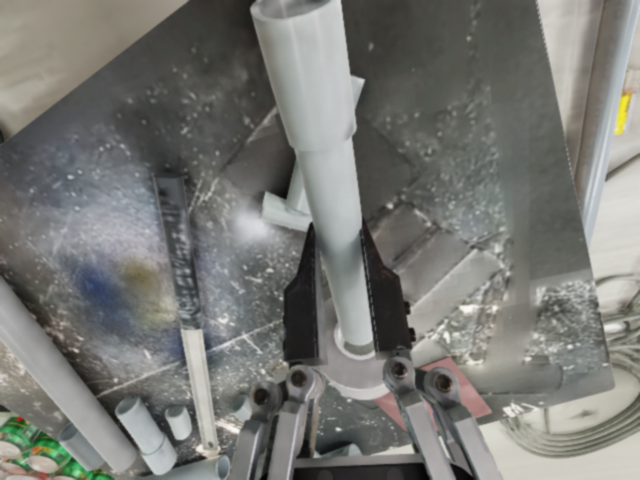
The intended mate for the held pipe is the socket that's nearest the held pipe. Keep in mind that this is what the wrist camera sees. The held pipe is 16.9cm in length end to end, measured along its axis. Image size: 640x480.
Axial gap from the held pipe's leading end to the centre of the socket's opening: 12 mm
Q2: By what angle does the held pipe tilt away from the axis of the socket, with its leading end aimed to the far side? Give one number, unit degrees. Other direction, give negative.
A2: -15
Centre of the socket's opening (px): [358, 334]
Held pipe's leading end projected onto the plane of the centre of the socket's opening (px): [359, 336]
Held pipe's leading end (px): [358, 330]
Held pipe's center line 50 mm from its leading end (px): [347, 279]
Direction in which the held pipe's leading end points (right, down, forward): [0.18, 0.72, 0.67]
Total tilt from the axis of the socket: 15°
